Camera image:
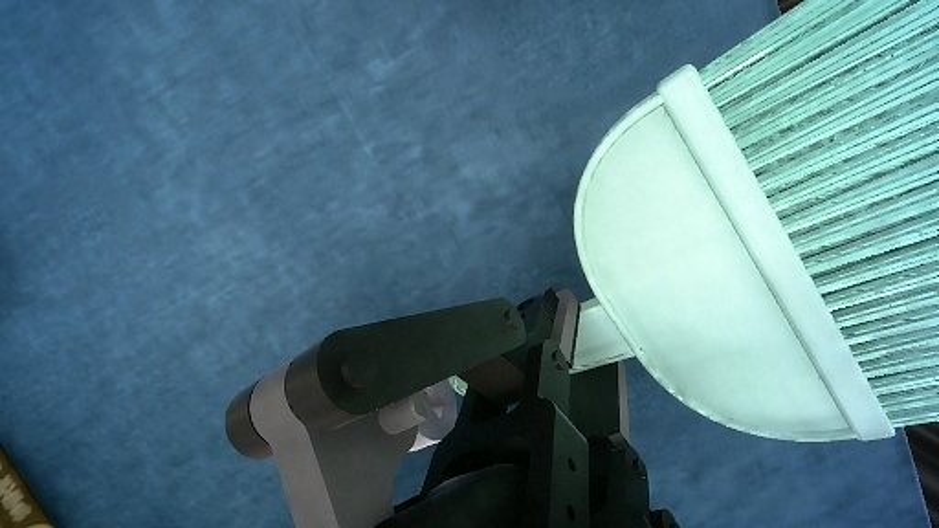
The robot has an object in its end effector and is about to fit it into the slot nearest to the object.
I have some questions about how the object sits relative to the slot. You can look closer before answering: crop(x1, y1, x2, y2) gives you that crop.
crop(370, 280, 560, 470)
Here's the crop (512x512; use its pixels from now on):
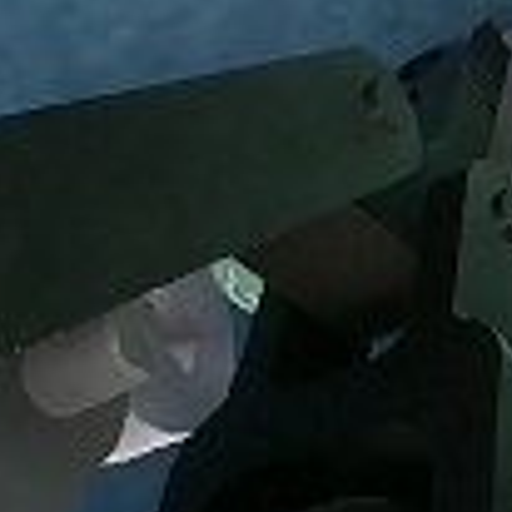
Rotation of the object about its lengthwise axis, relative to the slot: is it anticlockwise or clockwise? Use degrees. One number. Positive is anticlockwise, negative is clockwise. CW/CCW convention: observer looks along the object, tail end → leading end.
0
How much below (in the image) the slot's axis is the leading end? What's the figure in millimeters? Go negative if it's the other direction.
-0.2
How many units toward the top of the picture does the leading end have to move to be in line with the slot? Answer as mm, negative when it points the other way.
-0.2
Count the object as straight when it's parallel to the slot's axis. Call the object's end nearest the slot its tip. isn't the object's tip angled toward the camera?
no
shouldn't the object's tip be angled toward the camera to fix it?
yes
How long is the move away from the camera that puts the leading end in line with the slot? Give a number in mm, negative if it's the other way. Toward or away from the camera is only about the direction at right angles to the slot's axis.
0.3
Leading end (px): (228,274)
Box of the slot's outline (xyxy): [110, 238, 203, 373]
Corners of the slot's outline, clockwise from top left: (129,238), (203,336), (188,373), (110,272)
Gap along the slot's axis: 14.9 mm
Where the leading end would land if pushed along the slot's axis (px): (157,304)
